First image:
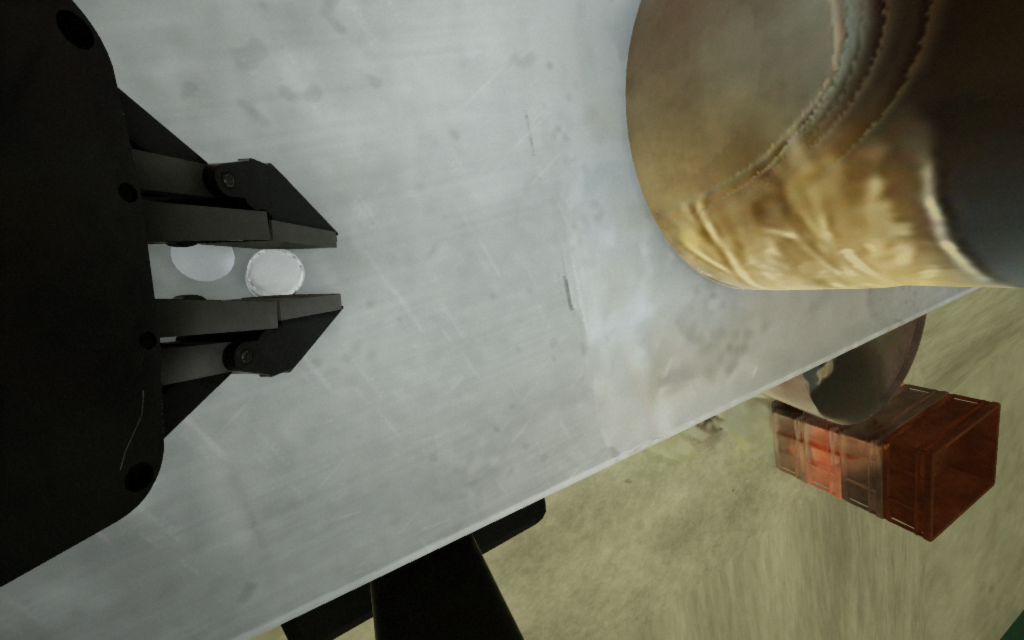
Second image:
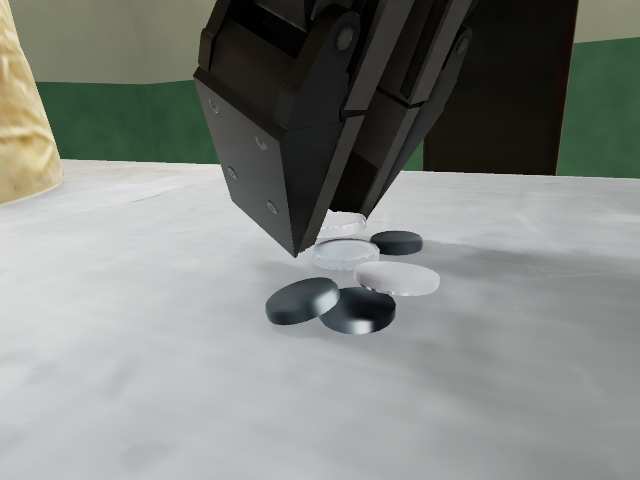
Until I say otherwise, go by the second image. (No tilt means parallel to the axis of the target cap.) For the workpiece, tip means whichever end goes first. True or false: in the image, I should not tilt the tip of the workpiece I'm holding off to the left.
False
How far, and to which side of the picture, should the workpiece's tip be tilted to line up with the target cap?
2° to the left
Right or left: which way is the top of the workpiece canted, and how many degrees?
Left, 2 degrees
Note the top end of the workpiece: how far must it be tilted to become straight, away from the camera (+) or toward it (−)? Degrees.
-3°
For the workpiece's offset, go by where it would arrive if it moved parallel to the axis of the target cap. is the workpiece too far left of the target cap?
yes
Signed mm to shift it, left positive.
-4 mm
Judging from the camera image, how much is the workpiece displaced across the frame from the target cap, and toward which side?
4 mm toward the left
